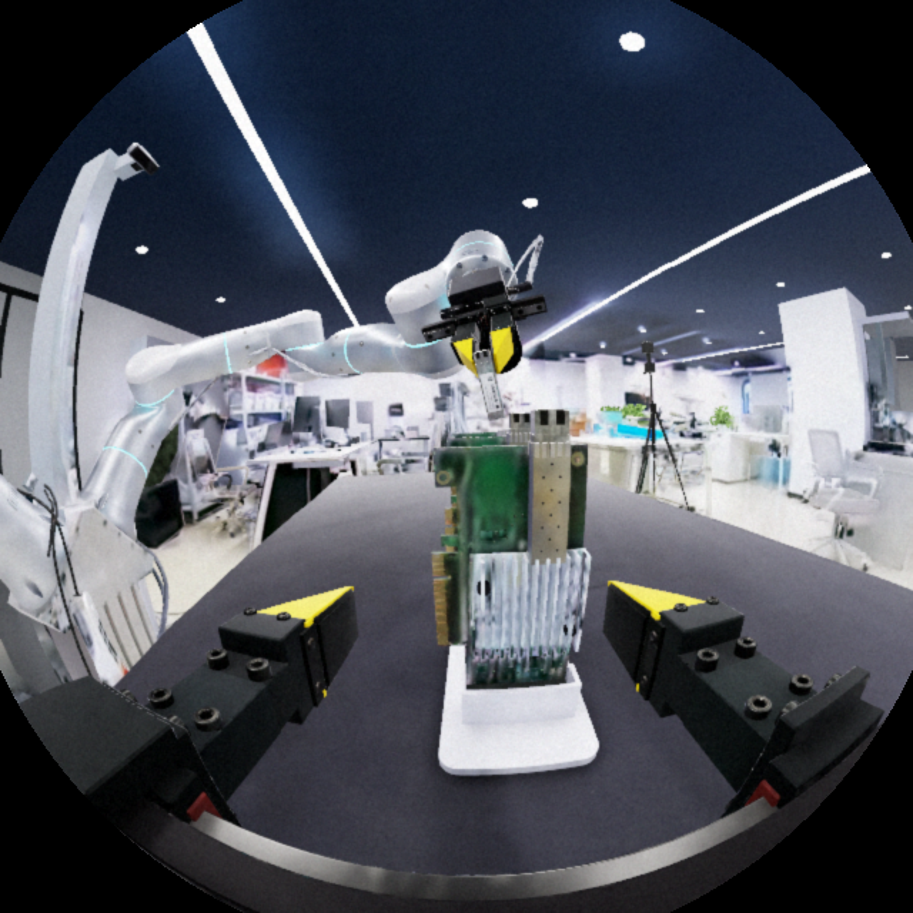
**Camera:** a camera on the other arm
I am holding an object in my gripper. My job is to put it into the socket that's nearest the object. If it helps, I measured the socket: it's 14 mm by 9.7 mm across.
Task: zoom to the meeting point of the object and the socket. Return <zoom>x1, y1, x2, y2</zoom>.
<zoom>420, 320, 570, 470</zoom>
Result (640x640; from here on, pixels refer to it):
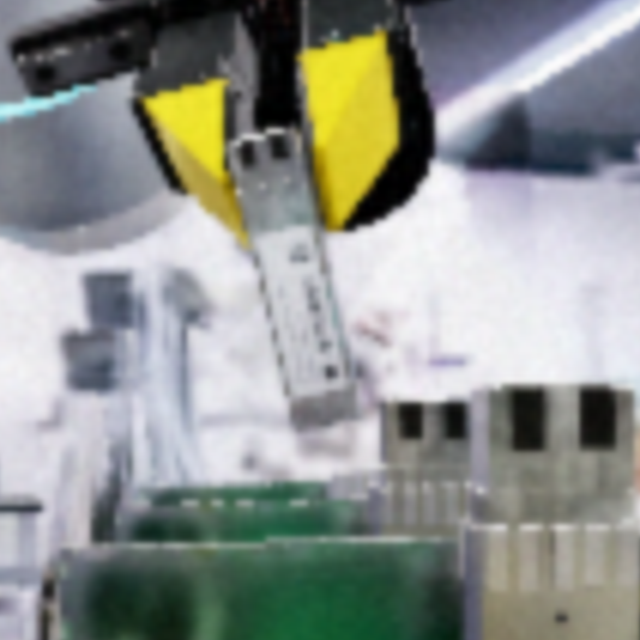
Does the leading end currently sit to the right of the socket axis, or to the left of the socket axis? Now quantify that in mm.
left, 8 mm
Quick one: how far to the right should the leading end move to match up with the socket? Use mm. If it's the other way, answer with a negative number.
8
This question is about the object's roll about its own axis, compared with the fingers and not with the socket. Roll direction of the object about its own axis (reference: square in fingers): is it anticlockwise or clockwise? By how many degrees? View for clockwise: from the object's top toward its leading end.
Hard to tell from this view: somewhere between 36° clockwise and 5° anticlockwise. A closer look or another angle would help.
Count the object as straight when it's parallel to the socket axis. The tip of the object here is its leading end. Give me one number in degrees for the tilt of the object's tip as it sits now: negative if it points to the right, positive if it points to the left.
-11°
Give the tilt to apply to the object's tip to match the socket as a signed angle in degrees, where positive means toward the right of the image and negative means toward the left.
-11°
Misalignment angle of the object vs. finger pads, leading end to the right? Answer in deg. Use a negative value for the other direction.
0
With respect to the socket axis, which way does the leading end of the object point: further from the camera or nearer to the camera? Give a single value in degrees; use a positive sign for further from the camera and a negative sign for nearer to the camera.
4
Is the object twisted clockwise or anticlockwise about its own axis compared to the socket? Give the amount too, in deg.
Hard to tell from this view: probably between 33° clockwise and 7° anticlockwise. A closer look or another angle would help.
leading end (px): (330, 424)
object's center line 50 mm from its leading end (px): (270, 171)
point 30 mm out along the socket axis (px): (366, 315)
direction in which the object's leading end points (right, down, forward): [0.23, 0.96, 0.14]
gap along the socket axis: 9 mm
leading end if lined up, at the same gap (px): (369, 423)
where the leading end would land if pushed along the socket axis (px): (331, 471)
